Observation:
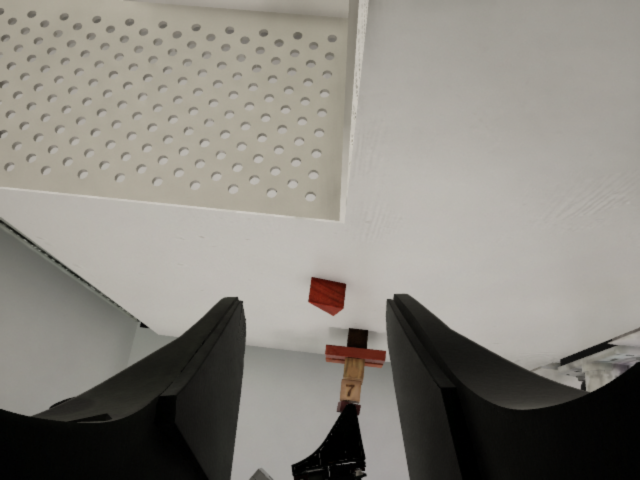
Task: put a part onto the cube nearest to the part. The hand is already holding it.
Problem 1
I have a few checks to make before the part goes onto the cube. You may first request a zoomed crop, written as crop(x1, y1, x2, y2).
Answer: crop(330, 360, 430, 460)
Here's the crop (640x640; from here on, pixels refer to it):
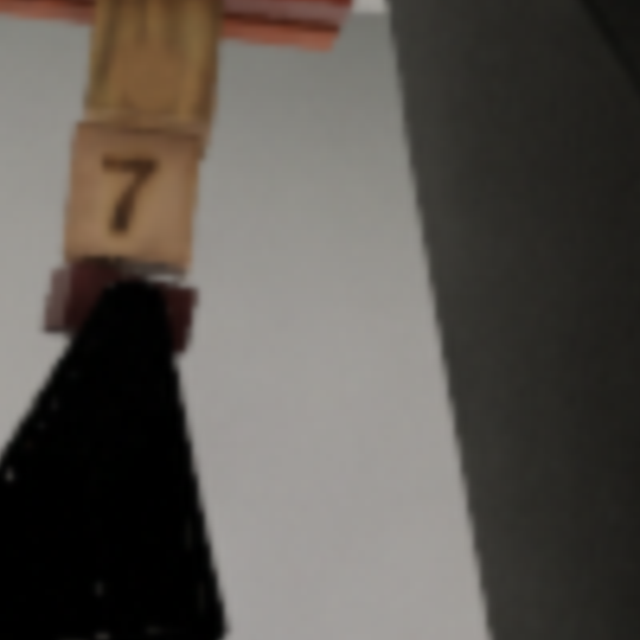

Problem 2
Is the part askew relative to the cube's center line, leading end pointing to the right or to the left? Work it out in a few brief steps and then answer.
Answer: Leading end at (124, 277)
10 mm back along its center line: (116, 322)
If it were straight, that would be at (120, 323)
The difference has a component of 3.8 px to the left
At about 4.38 px/mm, that's 3.8 / 4.38 = 0.9 mm
Its back end leans asin(0.9 / 10) = 5° that way, so its leading end points to the right
Final answer: right

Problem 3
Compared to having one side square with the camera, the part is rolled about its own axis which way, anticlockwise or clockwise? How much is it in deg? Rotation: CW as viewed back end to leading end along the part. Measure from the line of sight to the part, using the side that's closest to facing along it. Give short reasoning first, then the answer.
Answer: Across its leading end, its midline runs from (63, 263) to (185, 292)
Square to the camera, that would run from (62, 264) to (187, 291)
So it's rolled about 10° clockwise
Final answer: clockwise, 10°
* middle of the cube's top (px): (125, 266)
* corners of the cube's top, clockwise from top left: (61, 252), (191, 268), (187, 280), (62, 265)
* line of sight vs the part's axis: 85°
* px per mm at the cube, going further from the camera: 0.4
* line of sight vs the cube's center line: 85°
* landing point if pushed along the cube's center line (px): (125, 267)
